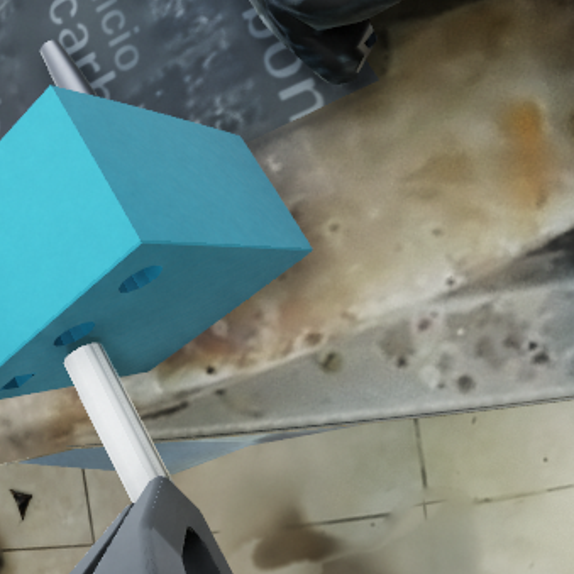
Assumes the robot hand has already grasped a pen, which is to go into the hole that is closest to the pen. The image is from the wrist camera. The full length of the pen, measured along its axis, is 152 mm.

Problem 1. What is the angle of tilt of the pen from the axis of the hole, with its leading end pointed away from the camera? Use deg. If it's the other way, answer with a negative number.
6
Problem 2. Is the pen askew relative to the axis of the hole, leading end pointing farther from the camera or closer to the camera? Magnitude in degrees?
6 deg farther
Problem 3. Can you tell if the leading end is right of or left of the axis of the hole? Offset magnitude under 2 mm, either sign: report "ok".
ok
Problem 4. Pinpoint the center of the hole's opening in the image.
x=74, y=334
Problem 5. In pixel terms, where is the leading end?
x=83, y=354
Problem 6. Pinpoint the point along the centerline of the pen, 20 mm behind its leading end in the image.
x=120, y=428
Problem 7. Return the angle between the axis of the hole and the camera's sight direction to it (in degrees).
73
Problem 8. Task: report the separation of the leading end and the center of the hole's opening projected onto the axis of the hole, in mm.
4.9
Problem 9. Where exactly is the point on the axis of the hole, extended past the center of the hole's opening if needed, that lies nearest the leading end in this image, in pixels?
x=83, y=352
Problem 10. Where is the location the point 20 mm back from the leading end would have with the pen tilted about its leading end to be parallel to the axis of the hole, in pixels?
x=121, y=429
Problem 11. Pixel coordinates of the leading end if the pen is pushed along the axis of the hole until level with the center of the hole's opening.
x=74, y=336
